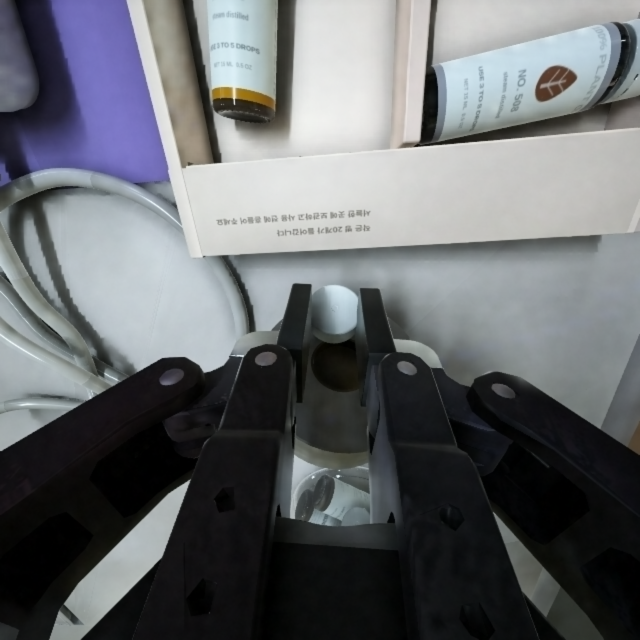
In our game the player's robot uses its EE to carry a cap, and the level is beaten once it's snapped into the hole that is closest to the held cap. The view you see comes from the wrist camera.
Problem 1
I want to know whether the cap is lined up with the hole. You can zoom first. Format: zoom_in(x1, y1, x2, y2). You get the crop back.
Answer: zoom_in(280, 270, 420, 410)
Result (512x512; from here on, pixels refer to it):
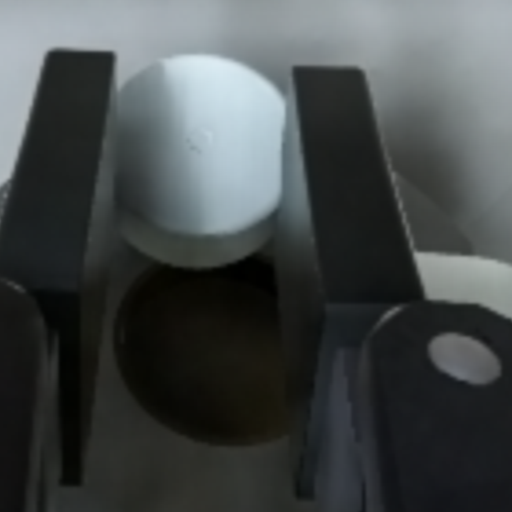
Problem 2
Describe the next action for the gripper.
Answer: Swing the cap's tail end 14.7° away from the viewer, pivoting on its leading end. Move the cap 0.7 cm to the right and 1.2 cm toward the viewer. Then slide it straight in.
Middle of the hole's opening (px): (226, 339)
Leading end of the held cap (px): (196, 177)
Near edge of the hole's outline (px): (209, 435)
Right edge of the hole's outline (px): (329, 360)
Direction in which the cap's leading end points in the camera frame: [0.00, 0.39, 0.92]
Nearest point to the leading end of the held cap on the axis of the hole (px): (242, 272)
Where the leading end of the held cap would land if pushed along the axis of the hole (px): (185, 248)
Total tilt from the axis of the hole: 14.7°
